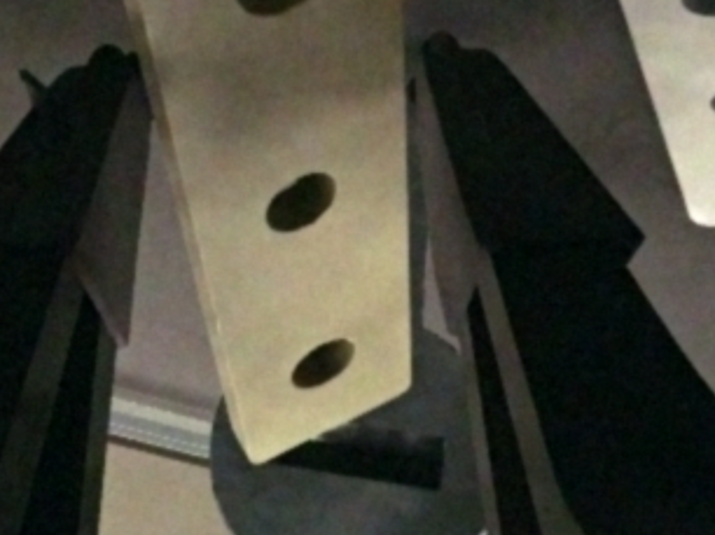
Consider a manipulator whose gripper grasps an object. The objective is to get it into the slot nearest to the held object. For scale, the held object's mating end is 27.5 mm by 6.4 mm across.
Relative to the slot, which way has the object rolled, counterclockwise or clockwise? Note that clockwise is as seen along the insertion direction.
Counterclockwise
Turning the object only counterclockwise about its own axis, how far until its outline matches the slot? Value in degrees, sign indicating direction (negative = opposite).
-39
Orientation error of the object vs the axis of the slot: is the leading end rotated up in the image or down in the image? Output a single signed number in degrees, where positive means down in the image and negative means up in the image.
+15
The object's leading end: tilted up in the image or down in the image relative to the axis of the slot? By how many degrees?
Down, 15°
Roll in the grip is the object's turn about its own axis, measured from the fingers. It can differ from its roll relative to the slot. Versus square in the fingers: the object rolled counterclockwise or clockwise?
Counterclockwise
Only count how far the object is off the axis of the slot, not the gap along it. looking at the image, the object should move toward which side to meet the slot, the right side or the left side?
the right side
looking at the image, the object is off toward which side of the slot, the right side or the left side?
the left side
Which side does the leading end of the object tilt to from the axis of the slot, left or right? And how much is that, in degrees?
0°
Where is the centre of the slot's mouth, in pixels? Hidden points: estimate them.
(355,450)
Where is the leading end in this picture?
(324,412)
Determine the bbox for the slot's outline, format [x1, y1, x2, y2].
[264, 410, 446, 491]
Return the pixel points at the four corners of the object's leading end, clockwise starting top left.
(236,435), (390,358), (411,389), (255,469)
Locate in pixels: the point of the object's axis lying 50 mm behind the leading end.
(301,211)
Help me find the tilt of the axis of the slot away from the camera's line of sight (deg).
13°
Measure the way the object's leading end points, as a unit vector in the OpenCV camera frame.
[0.08, 0.65, 0.76]
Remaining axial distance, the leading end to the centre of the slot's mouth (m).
Can't tell exactly when looking along the axis: probably 0.0250 to 0.0490 m. A look from the side would settle it.
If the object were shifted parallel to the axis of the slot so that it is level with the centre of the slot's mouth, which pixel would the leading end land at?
(334,454)
